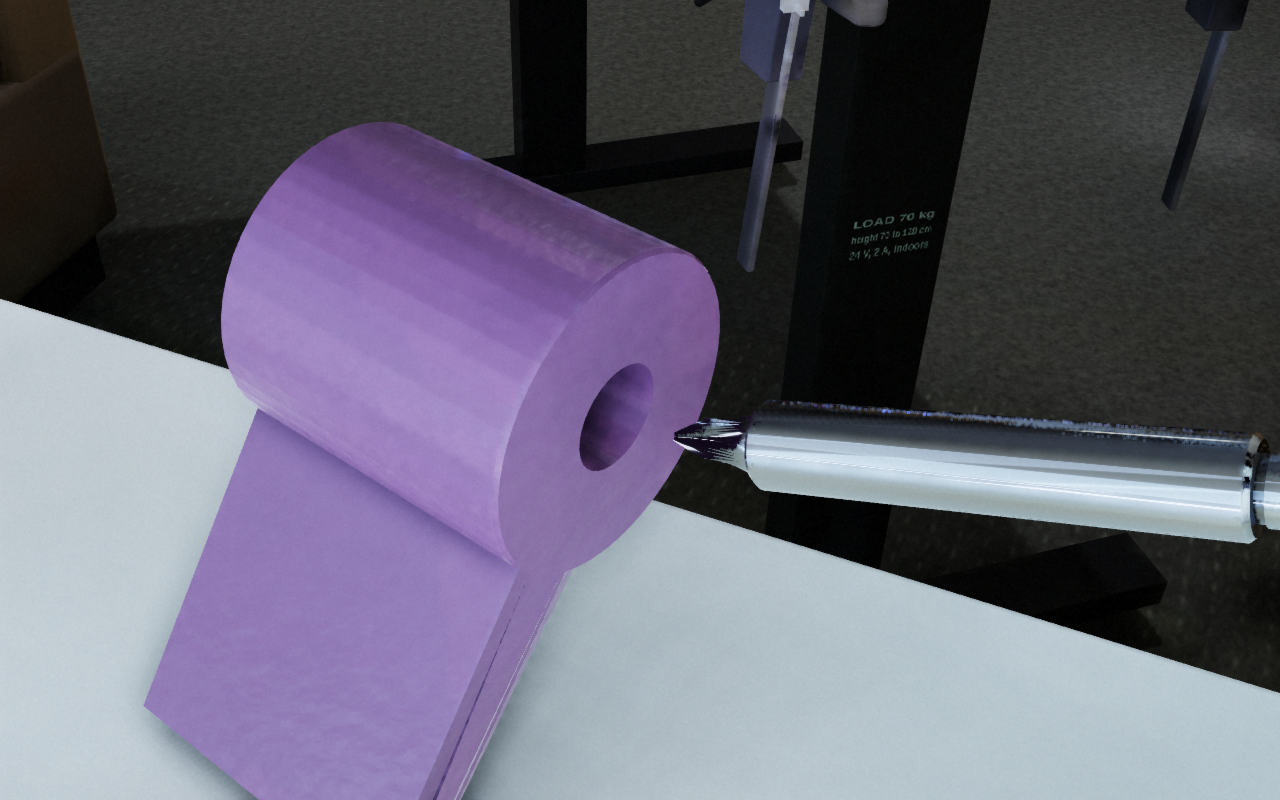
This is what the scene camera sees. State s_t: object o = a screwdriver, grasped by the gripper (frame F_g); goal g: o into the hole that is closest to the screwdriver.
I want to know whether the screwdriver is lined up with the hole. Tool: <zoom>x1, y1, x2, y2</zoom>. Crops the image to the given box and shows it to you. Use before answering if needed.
<zoom>410, 130, 960, 680</zoom>
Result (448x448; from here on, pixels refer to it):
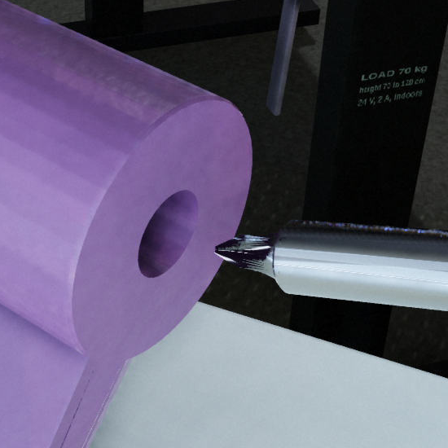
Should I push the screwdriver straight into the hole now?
Not yet. Swing the screwdriver's back end 19° toward the bottom of the picture and 10° away from the viewer, pivoting on its leading end. Shift the screwdriver 4.1 mm away from the viewer. Then push it straight in.
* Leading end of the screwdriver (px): [216, 250]
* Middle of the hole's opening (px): [168, 234]
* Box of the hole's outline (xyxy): [137, 190, 198, 277]
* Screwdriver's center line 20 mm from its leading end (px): [352, 262]
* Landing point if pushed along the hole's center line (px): [160, 220]
